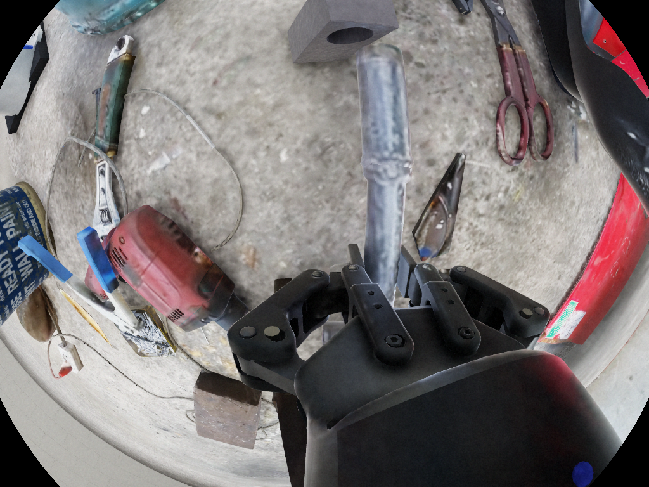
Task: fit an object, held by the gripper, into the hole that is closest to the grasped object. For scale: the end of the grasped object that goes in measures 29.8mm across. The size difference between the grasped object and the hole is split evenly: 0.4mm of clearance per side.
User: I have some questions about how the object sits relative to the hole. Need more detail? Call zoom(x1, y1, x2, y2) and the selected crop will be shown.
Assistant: zoom(260, 0, 560, 300)
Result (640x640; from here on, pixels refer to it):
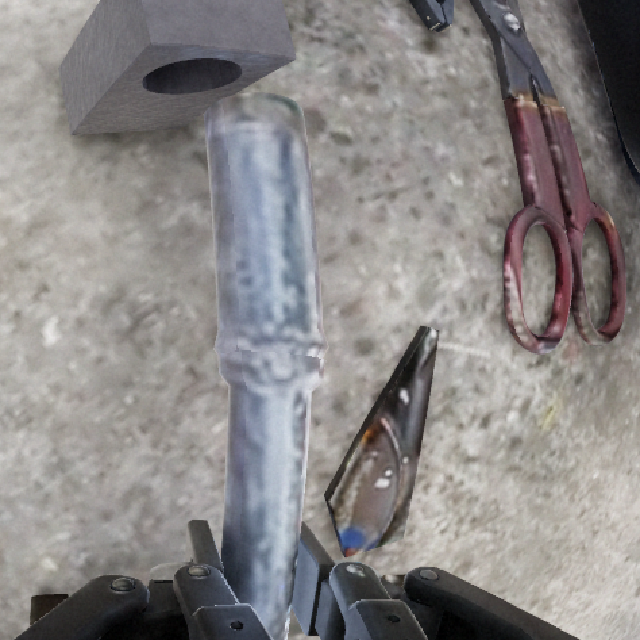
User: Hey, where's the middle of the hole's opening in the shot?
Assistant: (192, 77)
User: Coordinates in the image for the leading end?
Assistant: (253, 116)
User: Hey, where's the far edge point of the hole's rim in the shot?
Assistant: (197, 92)
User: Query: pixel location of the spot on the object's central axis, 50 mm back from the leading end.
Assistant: (268, 270)
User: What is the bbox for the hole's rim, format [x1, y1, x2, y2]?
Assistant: [141, 58, 242, 94]
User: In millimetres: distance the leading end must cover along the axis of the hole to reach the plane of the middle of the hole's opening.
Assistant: 16.2 mm
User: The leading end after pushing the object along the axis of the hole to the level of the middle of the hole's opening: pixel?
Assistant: (243, 70)
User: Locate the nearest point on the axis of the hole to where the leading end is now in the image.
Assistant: (201, 123)
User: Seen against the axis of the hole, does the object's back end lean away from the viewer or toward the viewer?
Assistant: Toward
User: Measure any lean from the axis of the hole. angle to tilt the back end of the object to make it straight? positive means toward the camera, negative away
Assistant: -13°
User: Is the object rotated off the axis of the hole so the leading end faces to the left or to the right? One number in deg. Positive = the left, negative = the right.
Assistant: -4
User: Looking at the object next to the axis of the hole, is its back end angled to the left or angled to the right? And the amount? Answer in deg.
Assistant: Left, 4°
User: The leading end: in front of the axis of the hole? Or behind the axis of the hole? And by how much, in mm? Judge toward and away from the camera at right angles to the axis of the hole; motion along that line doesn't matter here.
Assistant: In front, 0.4 mm
